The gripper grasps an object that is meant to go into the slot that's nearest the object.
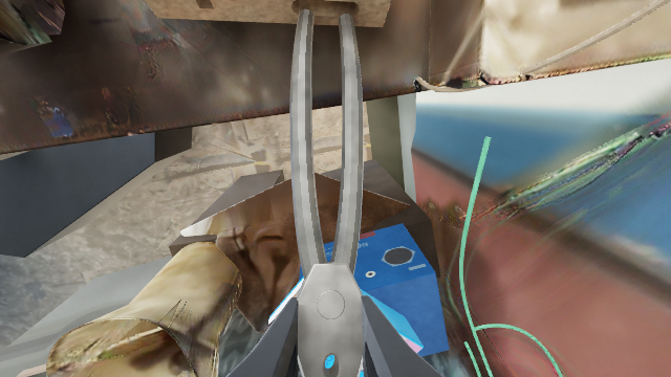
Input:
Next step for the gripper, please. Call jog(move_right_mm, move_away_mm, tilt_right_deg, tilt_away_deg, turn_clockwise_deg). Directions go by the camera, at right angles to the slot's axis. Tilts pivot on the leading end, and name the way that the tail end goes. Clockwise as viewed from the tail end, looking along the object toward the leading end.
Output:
jog(-0.3, -0.1, 0, 3, -5)
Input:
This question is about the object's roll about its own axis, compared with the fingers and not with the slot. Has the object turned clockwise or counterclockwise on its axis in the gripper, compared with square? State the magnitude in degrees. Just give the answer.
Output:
7° clockwise
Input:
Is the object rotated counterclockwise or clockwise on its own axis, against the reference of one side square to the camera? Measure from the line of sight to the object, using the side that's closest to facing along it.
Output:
Clockwise
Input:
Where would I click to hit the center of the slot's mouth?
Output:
[325, 8]
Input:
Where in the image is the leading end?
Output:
[326, 17]
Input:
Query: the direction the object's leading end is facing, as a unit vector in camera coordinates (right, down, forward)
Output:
[-0.01, -0.98, 0.21]
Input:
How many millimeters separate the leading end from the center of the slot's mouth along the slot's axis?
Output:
4.3 mm
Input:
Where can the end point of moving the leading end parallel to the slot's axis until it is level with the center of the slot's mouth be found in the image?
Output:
[326, 8]
